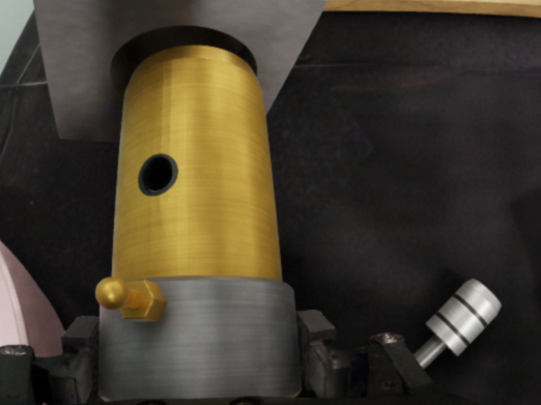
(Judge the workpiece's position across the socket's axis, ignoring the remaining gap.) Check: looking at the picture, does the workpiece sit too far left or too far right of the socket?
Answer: Too far right
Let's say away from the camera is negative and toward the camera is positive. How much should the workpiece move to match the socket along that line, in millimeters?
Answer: +5.1 mm
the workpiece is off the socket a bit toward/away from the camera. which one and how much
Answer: away, 5.1 mm
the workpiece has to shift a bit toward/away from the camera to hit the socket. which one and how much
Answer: toward, 5.1 mm
